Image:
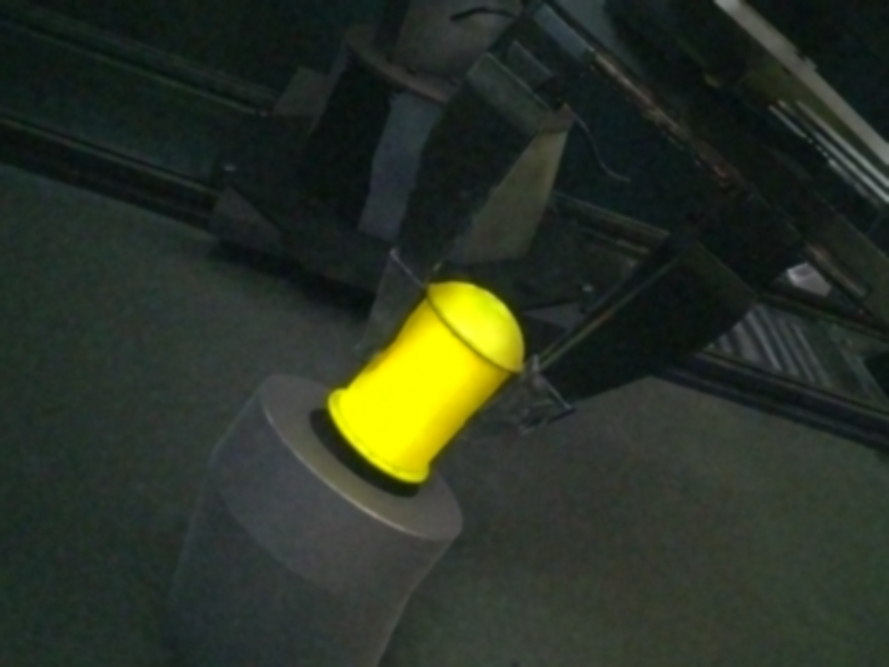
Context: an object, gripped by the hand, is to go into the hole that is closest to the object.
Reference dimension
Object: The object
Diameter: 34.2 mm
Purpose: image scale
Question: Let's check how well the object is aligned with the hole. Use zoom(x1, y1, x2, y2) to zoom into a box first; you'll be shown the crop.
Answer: zoom(180, 290, 510, 620)
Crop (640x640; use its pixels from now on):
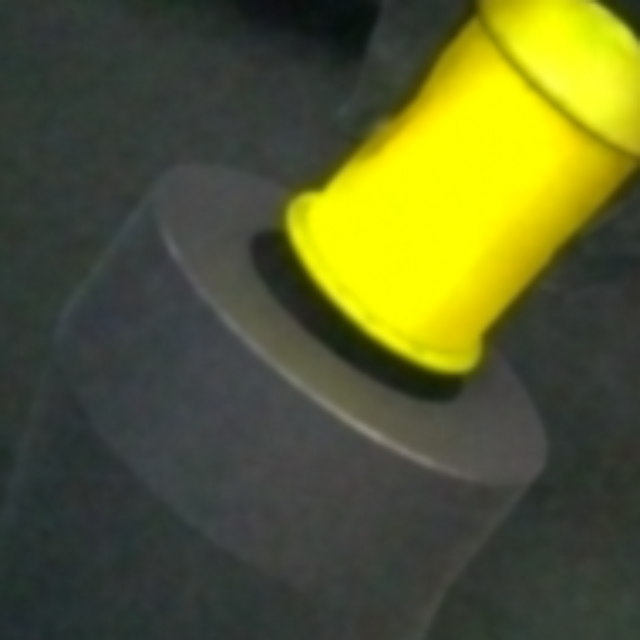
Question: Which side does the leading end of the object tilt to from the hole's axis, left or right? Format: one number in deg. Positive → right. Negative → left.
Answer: -4
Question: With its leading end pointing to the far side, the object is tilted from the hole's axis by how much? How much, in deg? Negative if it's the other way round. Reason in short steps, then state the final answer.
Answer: Leading end at (381, 285)
30 mm back along its center line: (519, 131)
If it were straight, that would be at (509, 118)
The difference has a component of 3.1 px to the near side
At about 1.52 px/mm, that's 3.1 / 1.52 = 2.0 mm
Its back end leans asin(2.0 / 30) = 4° that way, so its leading end points to the far side
Answer: 4
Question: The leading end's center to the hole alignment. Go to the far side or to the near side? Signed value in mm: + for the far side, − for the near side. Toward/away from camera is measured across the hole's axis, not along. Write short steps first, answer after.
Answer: Leading end at (381, 285), hole at (357, 313)
Gap along the axis ≈ 5.5 mm
Pushed straight in, it lands at (358, 315)
Its miss has a component of 0.7 px to the near side
Scale that way ≈ 2.37 px/mm
Offset = 0.7 / 2.37 = 0.3 mm
Answer: 0.3
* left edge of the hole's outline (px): (254, 234)
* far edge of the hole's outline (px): (382, 281)
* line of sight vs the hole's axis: 71°
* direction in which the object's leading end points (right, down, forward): [-0.64, 0.72, 0.26]
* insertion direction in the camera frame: [-0.60, 0.78, 0.19]
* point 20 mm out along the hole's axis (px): (442, 204)
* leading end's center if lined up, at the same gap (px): (380, 284)
